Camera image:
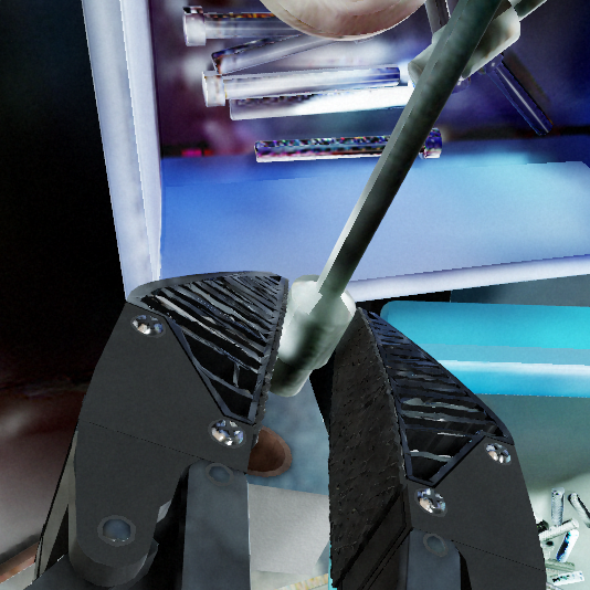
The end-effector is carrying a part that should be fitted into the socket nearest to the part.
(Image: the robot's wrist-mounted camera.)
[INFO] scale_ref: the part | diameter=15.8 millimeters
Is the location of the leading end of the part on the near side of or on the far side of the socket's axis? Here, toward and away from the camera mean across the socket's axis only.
far side

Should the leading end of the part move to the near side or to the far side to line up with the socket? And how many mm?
3.3 mm to the near side

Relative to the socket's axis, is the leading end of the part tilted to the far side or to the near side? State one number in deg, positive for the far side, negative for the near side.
16

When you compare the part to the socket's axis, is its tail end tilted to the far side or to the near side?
near side

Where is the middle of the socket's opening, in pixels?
(251, 446)

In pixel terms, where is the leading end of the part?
(281, 379)

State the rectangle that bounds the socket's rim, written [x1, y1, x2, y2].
[217, 423, 285, 472]

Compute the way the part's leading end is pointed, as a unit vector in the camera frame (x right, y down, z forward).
[-0.39, 0.65, 0.65]

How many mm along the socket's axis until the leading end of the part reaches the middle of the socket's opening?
20.5 mm

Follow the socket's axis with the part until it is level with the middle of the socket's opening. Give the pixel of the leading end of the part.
(253, 439)

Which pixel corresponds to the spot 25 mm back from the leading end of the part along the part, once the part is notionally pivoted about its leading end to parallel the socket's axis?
(318, 298)
